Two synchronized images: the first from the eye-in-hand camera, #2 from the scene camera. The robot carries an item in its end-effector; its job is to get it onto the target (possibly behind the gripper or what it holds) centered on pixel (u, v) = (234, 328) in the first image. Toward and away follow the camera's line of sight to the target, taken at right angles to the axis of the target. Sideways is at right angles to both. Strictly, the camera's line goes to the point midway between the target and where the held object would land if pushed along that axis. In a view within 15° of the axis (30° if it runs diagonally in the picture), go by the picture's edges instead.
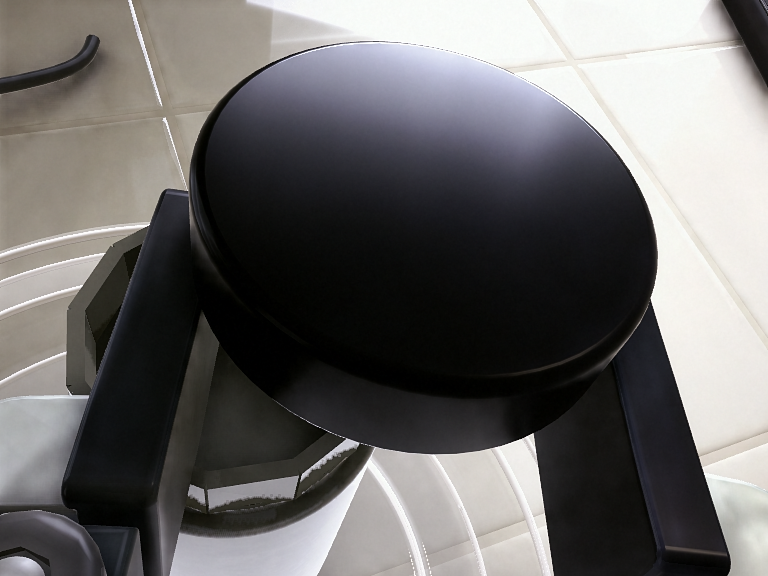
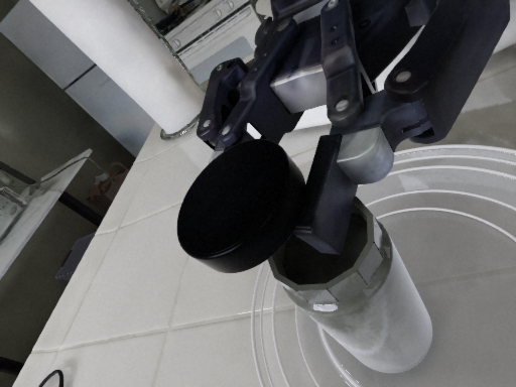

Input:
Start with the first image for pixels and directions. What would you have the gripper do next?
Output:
Tilt the item's back end 5° to the near side, pivoting on its lower end. Move the item 18.1 mm left and 2.9 mm to the near side. Then slide it straight on.
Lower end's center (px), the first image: (409, 259)
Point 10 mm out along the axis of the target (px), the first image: (234, 284)
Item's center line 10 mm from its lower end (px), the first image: (431, 193)
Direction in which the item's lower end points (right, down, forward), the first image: [-0.19, 0.60, 0.77]
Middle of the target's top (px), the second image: (316, 236)
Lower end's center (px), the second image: (248, 210)
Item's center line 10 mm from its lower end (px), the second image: (230, 195)
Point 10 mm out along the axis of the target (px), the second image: (303, 220)
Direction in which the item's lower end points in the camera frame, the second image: [0.57, 0.54, 0.62]
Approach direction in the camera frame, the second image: [0.53, 0.61, 0.59]
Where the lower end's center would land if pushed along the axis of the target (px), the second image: (272, 236)
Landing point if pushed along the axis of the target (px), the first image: (381, 334)

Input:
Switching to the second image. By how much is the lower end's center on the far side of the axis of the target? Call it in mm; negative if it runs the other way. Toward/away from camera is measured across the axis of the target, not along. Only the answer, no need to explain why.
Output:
+14.0

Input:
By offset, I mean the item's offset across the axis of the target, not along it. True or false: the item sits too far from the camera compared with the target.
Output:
True

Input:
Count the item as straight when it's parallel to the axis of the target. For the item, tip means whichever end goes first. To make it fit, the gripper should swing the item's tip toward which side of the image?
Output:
Left

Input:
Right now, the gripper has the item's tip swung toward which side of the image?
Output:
Right
